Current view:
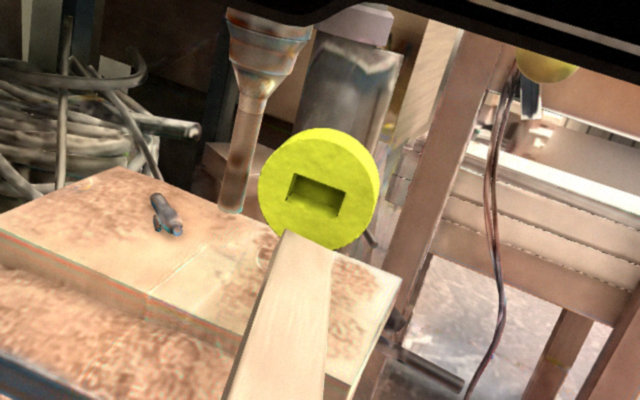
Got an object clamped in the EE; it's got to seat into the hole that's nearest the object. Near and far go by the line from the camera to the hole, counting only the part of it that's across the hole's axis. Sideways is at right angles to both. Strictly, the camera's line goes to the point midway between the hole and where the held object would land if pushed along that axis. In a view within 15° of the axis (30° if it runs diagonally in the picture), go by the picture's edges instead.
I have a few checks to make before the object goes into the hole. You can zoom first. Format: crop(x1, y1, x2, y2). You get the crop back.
crop(140, 120, 420, 400)
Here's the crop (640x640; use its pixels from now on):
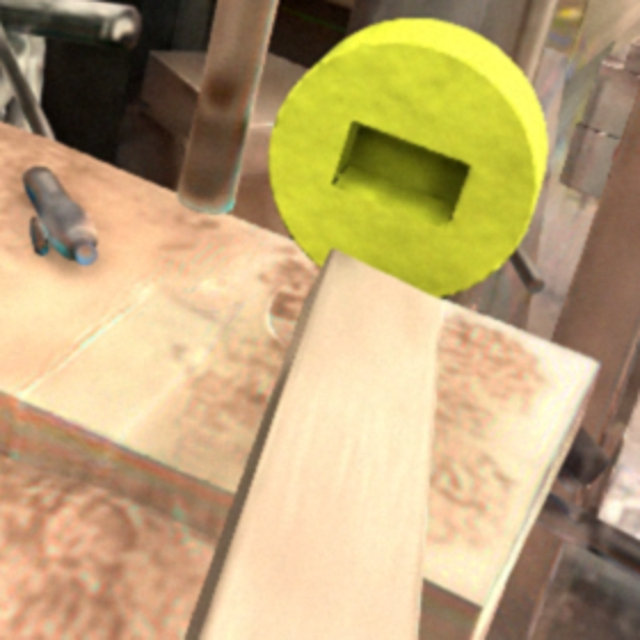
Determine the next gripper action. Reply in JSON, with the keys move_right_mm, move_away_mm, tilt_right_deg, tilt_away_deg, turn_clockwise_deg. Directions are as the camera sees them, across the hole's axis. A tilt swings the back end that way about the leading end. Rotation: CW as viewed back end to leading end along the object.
{"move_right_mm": -9.3, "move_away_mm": -15.8, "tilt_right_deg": -5, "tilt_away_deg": 7, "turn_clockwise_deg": -7}
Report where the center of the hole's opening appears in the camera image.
(400, 175)
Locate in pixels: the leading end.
(373, 302)
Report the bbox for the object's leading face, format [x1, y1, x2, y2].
[303, 246, 444, 357]
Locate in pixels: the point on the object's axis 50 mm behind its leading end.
(352, 398)
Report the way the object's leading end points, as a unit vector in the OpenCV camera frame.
[0.05, -0.27, 0.96]
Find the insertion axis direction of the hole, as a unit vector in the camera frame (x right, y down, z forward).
[0.19, -0.32, 0.93]
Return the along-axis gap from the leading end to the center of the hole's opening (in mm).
34.3 mm
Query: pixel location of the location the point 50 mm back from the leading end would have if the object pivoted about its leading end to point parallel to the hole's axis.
(316, 410)
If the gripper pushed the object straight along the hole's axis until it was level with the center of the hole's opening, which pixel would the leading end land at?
(403, 246)
